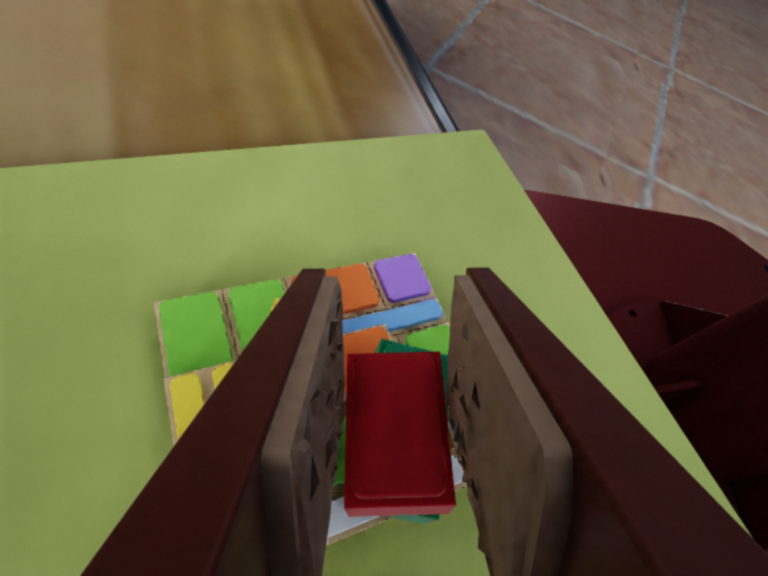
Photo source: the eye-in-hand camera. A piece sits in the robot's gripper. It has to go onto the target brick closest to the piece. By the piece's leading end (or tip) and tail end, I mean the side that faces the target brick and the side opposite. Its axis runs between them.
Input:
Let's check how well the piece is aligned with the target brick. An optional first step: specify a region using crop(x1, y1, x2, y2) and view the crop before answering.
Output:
crop(160, 176, 560, 576)
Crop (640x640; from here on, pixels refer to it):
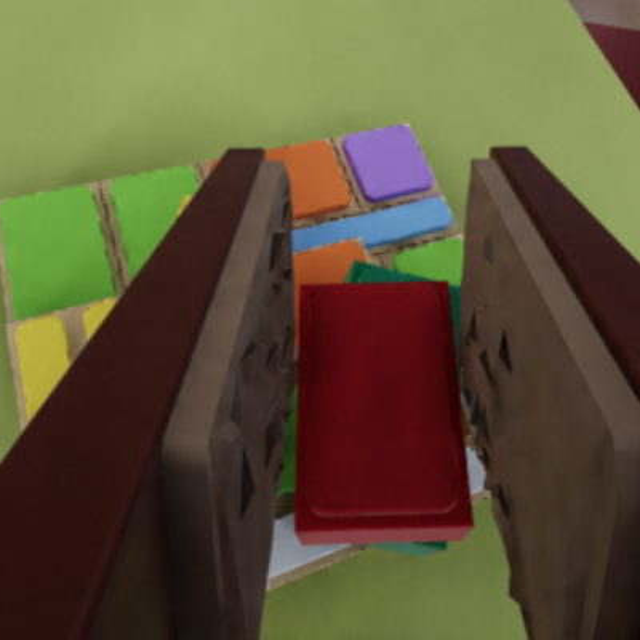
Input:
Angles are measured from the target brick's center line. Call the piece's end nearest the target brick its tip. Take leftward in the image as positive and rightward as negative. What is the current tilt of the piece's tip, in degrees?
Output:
-13°
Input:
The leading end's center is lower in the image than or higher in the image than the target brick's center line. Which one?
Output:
Lower
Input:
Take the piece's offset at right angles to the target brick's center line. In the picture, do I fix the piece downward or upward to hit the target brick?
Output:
Fix it upward in the picture.
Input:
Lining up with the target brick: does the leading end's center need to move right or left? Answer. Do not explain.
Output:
Right
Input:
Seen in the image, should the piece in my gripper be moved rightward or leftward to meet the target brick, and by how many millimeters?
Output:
Rightward, 4.0 mm
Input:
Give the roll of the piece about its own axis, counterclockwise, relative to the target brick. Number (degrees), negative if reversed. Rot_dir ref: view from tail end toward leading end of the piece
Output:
11
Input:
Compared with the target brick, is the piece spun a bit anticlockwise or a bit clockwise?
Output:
anticlockwise
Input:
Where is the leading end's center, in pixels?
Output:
[377, 420]
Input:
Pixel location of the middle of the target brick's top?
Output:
[400, 386]
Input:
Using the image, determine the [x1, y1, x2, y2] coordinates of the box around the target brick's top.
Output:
[320, 261, 465, 535]
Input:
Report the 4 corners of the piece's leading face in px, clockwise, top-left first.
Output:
[305, 319], [440, 315], [461, 540], [302, 545]
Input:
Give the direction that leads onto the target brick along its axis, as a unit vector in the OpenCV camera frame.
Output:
[-0.22, 0.52, 0.83]
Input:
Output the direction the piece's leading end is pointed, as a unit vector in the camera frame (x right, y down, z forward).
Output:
[0.01, 0.55, 0.83]
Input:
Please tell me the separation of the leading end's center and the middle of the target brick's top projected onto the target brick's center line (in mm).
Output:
4.5 mm
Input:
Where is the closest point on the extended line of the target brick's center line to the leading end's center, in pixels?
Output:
[411, 375]
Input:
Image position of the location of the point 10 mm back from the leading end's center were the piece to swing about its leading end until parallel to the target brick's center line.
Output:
[402, 395]
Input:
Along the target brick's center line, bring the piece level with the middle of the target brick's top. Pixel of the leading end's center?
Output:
[367, 430]
